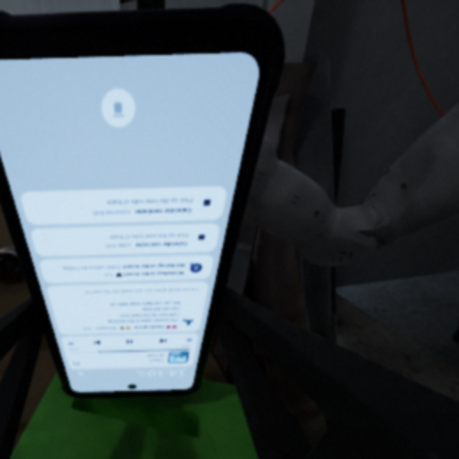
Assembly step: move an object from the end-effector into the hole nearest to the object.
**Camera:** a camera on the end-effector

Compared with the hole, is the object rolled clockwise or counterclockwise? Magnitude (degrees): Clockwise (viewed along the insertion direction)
13.1° counterclockwise
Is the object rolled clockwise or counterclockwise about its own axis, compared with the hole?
Counterclockwise
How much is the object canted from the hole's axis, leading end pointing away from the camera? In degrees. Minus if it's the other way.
+8.2
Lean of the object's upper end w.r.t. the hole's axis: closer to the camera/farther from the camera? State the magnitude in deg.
8.2° closer
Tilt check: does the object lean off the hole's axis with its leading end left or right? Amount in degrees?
0.7° left
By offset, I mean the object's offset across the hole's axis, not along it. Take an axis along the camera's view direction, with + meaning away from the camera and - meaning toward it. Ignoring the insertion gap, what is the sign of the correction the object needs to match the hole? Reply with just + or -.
-
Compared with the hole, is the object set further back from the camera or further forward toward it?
Further back
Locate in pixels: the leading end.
[132, 388]
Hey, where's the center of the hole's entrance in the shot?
[133, 410]
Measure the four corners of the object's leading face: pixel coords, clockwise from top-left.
[79, 380], [184, 377], [189, 398], [76, 401]
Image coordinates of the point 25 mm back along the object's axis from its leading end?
[131, 366]
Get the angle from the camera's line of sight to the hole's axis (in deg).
29.7
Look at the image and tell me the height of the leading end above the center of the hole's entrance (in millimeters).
18.8
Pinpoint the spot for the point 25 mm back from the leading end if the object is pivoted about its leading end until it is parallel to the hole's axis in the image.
[130, 360]
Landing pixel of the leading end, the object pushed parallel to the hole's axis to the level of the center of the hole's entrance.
[133, 408]
